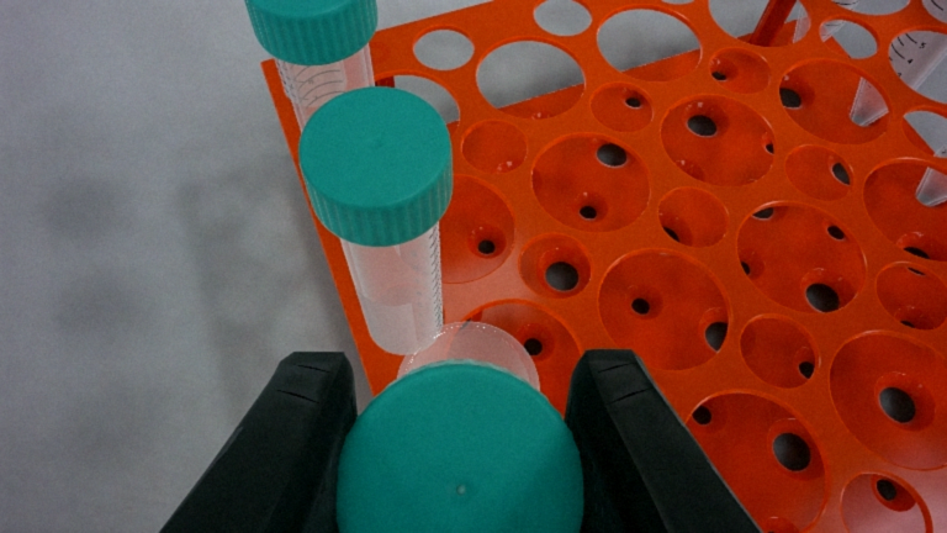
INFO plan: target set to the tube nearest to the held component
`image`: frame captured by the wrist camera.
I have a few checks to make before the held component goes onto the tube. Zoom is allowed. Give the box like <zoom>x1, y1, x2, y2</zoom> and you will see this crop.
<zoom>230, 133, 630, 533</zoom>
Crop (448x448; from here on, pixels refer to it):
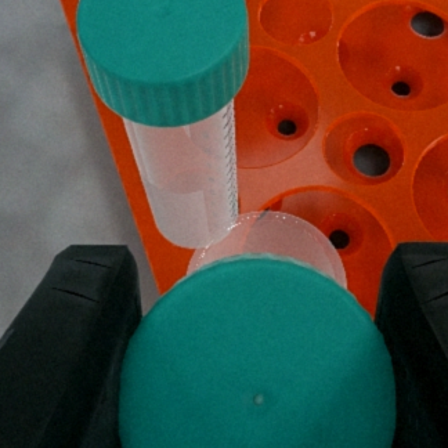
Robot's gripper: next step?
Swing the held component's top 21° toward the top of the picture, pivoting on its lower end. Shift the held component 1 mm right and 11 mm toward the top of the picture. Then guide it straight on.
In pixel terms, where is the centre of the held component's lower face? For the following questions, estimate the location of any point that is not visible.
(258, 376)
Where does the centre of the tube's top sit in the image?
(266, 285)
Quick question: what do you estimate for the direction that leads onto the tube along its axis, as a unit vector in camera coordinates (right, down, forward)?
[-0.02, 0.46, 0.89]
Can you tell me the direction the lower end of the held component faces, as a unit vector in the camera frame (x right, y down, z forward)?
[-0.01, 0.12, 0.99]
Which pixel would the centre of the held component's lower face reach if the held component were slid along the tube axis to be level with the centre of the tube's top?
(257, 392)
